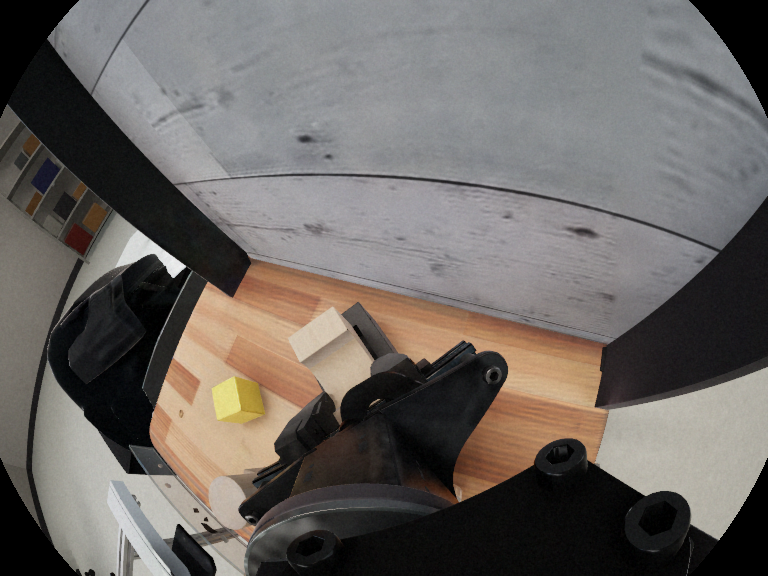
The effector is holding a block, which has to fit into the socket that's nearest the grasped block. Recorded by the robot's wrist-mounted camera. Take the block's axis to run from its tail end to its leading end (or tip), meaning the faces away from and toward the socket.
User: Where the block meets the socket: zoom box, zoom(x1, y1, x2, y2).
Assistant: zoom(250, 320, 490, 560)
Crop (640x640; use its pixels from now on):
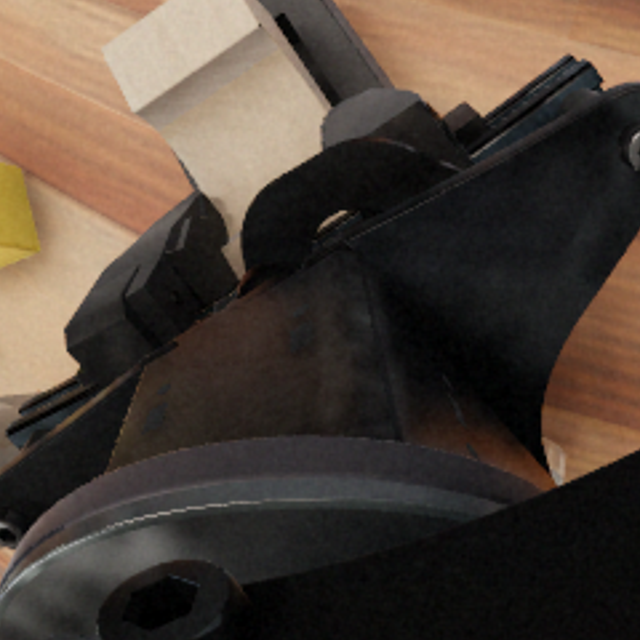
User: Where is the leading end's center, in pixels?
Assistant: [284, 160]
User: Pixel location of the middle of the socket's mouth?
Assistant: [295, 165]
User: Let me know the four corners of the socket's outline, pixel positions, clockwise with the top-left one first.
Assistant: [172, 92], [283, 11], [442, 245], [311, 331]
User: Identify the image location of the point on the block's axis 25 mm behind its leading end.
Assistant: [244, 142]
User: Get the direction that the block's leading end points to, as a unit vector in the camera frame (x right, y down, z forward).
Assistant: [0.20, 0.42, 0.88]
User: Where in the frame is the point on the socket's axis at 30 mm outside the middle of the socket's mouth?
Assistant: [238, 142]
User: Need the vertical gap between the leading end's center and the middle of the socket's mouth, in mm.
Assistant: 6.4 mm
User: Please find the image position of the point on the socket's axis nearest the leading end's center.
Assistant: [285, 161]
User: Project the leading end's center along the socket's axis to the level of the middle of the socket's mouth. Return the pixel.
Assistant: [295, 164]
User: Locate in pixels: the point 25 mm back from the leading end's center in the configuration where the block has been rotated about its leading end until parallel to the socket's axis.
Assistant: [234, 139]
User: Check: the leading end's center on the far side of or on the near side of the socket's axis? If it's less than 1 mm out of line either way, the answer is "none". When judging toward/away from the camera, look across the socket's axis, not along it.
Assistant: none
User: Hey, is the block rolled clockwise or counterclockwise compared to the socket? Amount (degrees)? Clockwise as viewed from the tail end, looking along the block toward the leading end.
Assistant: 0 degrees
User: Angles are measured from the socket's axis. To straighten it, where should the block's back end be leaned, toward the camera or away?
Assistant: It should be leaned away from the camera.
